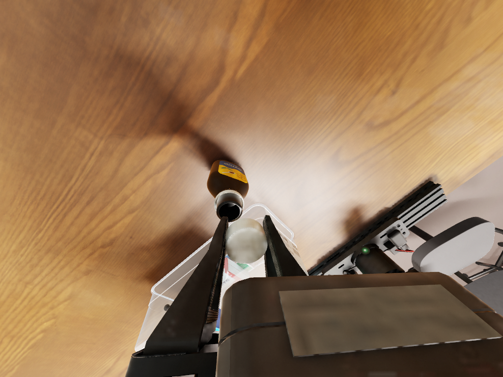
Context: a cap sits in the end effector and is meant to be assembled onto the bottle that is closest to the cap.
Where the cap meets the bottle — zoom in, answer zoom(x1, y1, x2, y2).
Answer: zoom(180, 170, 280, 270)
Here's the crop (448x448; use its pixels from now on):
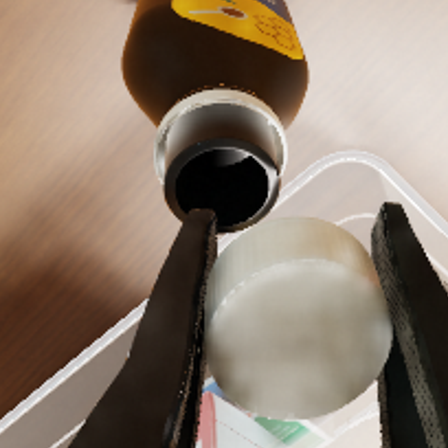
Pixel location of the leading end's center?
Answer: (292, 295)
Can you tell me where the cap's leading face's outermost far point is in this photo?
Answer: (299, 369)
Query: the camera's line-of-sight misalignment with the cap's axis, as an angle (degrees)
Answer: 32
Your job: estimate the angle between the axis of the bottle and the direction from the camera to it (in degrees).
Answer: 34
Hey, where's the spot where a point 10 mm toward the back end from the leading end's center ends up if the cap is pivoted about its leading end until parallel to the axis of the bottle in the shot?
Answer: (299, 338)
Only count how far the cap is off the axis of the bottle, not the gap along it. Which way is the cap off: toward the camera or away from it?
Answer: Away from the camera, 3.0 mm.
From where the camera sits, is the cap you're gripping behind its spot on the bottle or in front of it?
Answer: Behind
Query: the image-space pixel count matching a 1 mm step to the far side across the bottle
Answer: 4.0
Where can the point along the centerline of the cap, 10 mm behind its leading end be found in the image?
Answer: (298, 329)
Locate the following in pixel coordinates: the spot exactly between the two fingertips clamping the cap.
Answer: (293, 222)
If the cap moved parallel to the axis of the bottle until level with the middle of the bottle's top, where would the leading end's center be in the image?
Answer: (276, 194)
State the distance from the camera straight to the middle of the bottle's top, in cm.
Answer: 15.1 cm
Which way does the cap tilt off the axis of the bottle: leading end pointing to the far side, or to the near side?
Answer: far side
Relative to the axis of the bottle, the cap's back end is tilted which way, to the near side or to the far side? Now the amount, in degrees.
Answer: 11 deg to the near side
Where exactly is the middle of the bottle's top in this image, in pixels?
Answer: (222, 188)
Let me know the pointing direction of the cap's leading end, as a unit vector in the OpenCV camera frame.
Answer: [-0.13, -0.26, 0.96]
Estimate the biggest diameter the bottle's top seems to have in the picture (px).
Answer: 118
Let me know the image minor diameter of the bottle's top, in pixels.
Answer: 97
